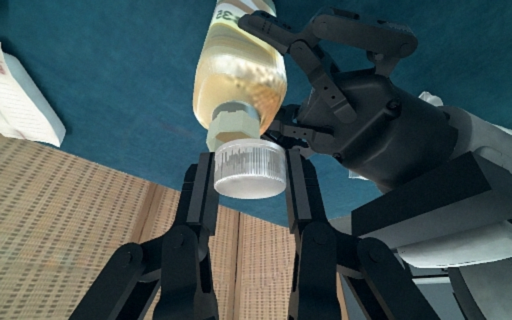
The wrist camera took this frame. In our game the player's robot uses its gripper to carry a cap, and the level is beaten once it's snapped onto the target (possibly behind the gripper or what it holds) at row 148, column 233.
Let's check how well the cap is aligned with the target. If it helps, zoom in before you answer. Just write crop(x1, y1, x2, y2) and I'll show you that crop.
crop(150, 70, 330, 250)
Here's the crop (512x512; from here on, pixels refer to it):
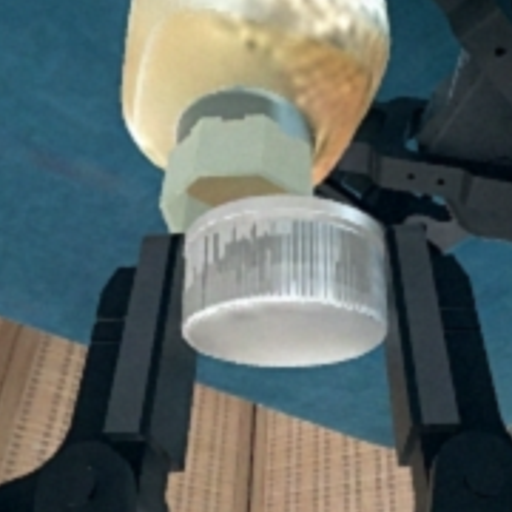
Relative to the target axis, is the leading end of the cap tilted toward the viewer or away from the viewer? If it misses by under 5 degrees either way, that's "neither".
toward
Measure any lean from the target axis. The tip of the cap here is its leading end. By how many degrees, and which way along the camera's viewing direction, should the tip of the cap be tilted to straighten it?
9° away from the camera
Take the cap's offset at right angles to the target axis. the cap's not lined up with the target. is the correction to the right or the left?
to the left
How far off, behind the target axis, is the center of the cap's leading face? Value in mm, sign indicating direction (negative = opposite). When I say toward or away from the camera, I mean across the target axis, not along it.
-3.4
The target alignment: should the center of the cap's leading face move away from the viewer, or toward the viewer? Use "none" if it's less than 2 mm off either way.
away
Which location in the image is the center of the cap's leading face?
[285, 247]
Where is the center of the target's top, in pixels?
[238, 222]
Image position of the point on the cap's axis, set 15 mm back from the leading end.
[285, 324]
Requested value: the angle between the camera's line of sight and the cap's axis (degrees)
62 degrees
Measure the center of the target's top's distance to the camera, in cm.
11.3 cm
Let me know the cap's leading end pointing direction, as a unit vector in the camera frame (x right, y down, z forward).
[-0.01, -0.89, 0.45]
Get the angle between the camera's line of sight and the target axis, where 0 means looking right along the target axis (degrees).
52 degrees
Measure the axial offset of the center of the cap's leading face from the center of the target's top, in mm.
8.1 mm
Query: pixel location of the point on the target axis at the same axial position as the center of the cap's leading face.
[235, 255]
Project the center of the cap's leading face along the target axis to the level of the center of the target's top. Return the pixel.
[286, 214]
